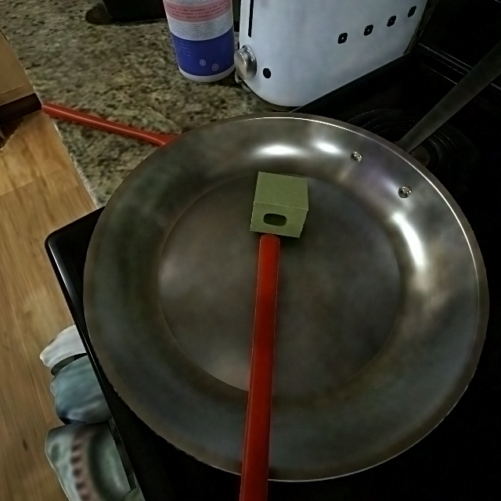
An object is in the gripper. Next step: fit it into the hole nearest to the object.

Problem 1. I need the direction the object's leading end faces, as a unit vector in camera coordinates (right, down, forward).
[0.09, -0.78, 0.62]

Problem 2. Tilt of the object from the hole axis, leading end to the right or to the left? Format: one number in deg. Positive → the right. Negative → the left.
-1

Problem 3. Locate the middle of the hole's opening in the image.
(275, 219)

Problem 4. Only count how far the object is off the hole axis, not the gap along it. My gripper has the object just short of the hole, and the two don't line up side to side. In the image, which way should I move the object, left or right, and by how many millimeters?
Right, 3 mm

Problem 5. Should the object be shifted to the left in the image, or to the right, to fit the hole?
It should be shifted to the right.

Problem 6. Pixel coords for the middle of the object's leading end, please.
(270, 236)

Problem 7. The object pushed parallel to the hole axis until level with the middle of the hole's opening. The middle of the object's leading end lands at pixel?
(271, 220)

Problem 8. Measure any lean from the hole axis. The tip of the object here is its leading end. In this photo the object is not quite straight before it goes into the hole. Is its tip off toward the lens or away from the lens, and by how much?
Toward the lens, 4°

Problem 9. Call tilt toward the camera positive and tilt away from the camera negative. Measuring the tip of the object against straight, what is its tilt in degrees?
+4°

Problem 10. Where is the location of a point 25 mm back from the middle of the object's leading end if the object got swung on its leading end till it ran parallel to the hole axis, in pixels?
(268, 258)
